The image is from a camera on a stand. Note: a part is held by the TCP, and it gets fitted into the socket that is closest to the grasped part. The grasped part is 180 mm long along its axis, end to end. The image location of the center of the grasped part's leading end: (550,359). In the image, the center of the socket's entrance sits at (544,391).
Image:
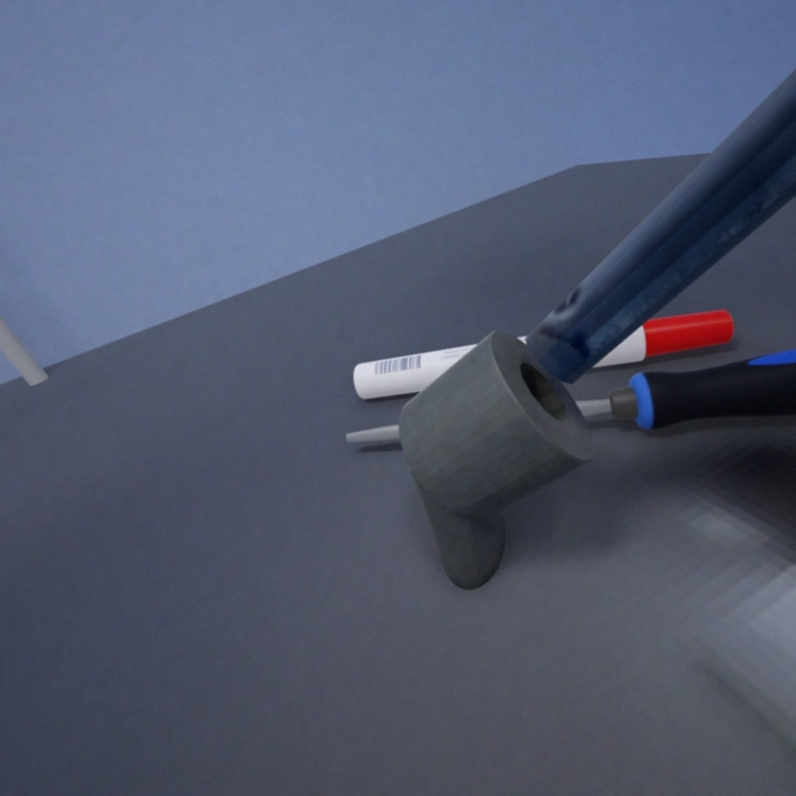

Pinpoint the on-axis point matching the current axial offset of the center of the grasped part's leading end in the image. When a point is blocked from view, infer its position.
(563,378)
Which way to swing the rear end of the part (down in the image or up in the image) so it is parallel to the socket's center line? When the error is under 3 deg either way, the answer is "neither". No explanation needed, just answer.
Down
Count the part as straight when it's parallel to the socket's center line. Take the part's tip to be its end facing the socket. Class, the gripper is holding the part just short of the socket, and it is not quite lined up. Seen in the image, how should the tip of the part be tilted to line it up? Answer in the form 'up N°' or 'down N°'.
up 6.5°
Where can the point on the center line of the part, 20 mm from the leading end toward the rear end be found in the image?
(628,287)
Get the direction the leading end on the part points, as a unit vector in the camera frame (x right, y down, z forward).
[-0.55, 0.63, 0.55]
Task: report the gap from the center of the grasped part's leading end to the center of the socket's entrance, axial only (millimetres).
5.0
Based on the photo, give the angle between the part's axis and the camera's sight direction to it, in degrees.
73.1
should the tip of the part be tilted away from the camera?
no
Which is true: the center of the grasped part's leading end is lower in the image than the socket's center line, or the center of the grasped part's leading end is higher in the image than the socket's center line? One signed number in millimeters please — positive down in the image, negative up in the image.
-4.9
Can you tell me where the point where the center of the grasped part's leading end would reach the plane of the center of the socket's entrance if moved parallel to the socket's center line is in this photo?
(531,372)
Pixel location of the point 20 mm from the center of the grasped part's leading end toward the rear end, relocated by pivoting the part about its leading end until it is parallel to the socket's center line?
(637,296)
